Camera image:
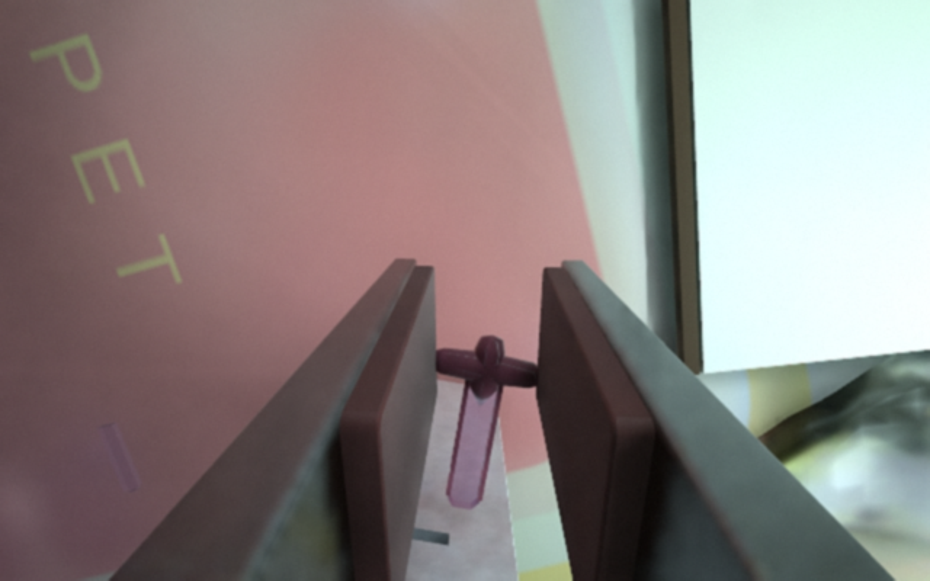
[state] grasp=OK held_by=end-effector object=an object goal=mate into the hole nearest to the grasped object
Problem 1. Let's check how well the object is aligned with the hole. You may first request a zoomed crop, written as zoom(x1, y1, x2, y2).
zoom(270, 290, 560, 580)
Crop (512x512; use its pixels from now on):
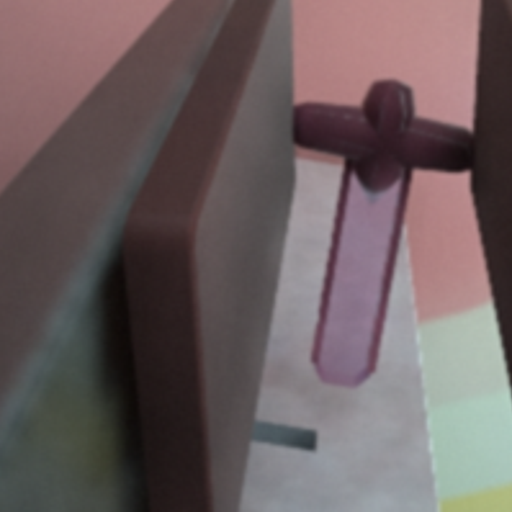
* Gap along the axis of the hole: 4.5 mm
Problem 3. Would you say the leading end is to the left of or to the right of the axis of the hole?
Right
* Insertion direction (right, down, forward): [-0.17, 0.97, 0.16]
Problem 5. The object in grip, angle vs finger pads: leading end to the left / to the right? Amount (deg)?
Left, 9°
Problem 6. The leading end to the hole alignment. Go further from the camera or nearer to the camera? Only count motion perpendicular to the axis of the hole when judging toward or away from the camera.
Nearer
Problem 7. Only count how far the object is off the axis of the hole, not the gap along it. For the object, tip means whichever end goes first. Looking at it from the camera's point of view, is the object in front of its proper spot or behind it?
behind
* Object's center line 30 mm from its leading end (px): [391, 92]
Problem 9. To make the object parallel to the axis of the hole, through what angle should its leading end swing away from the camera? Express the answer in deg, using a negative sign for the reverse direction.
0
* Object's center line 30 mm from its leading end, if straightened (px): [394, 92]
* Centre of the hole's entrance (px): [280, 434]
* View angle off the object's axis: 56°
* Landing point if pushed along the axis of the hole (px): [331, 419]
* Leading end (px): [339, 379]
